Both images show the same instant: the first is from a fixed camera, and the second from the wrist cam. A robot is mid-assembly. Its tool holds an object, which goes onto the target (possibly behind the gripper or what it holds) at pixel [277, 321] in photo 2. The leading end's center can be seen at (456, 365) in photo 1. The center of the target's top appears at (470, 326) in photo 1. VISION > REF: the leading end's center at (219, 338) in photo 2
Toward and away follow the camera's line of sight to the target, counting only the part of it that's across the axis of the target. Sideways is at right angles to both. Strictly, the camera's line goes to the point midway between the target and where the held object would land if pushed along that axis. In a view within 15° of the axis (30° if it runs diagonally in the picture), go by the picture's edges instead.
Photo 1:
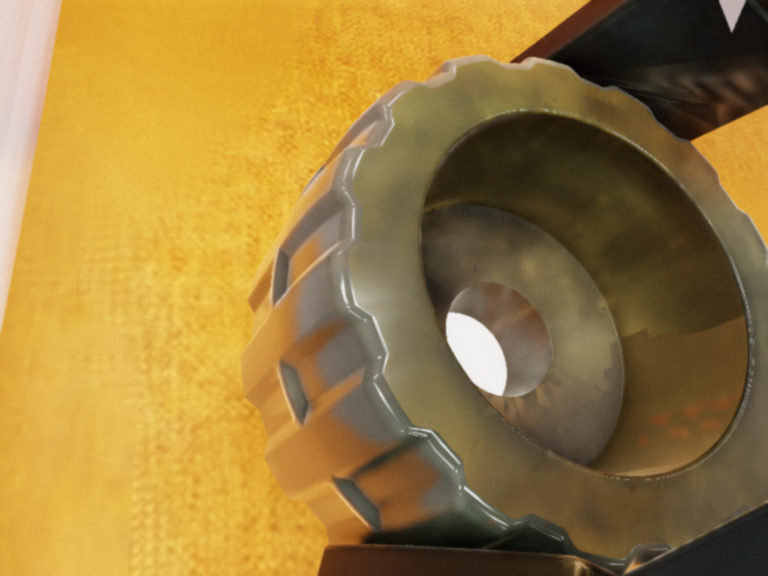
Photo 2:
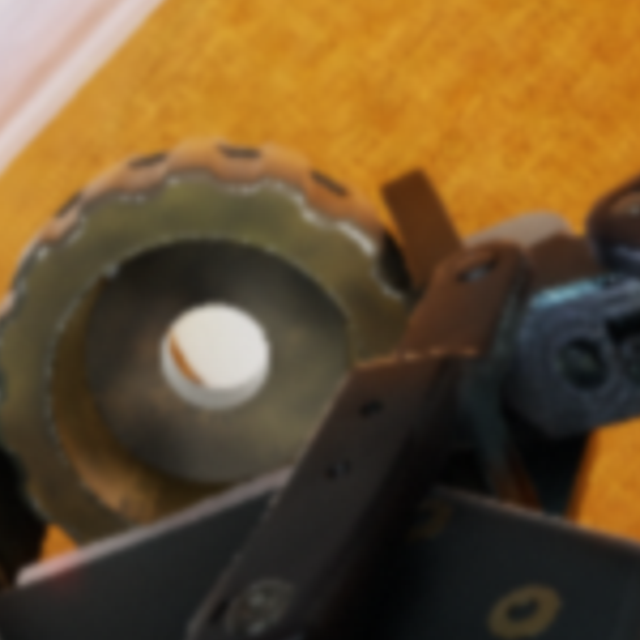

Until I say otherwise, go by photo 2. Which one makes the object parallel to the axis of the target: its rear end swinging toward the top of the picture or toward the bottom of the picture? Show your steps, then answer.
Leading end at (219, 338)
30 mm back along its center line: (207, 392)
If it were straight, that would be at (206, 385)
The difference has a component of 6.9 px toward the bottom of the picture
At about 7.55 px/mm, that's 6.9 / 7.55 = 0.9 mm
Its rear end leans asin(0.9 / 30) = 2° that way, so its leading end points toward the top of the picture
=> up

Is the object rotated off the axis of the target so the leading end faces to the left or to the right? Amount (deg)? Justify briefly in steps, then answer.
Leading end at (219, 338)
30 mm back along its center line: (207, 392)
If it were straight, that would be at (206, 385)
The difference has a component of 2.1 px to the right
At about 7.78 px/mm, that's 2.1 / 7.78 = 0.3 mm
Its rear end leans asin(0.3 / 30) = 1° that way, so its leading end points to the left
=> left, 1 degree

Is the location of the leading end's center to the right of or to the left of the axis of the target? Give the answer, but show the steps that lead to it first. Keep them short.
Leading end at (219, 338), target at (277, 321)
Gap along the axis ≈ 3.3 mm
Pushed straight on, it lands at (220, 334)
Its miss has a component of 56.3 px to the left
Scale that way ≈ 6.54 px/mm
Offset = 56.3 / 6.54 = 8.6 mm
=> left

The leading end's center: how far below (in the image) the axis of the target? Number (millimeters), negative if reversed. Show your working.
Leading end at (219, 338), target at (277, 321)
Gap along the axis ≈ 3.3 mm
Pushed straight on, it lands at (220, 334)
Its miss has a component of 13.6 px toward the bottom of the picture
Scale that way ≈ 6.42 px/mm
Offset = 13.6 / 6.42 = 2.1 mm
=> +2.1

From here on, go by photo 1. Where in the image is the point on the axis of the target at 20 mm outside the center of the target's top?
(541, 270)

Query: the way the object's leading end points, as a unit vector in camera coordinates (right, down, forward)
[-0.38, 0.38, 0.84]

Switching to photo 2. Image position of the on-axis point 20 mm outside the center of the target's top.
(275, 349)

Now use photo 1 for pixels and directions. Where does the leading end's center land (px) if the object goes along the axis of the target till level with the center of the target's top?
(446, 372)

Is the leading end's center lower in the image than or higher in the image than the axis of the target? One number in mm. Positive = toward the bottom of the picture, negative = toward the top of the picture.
+3.3
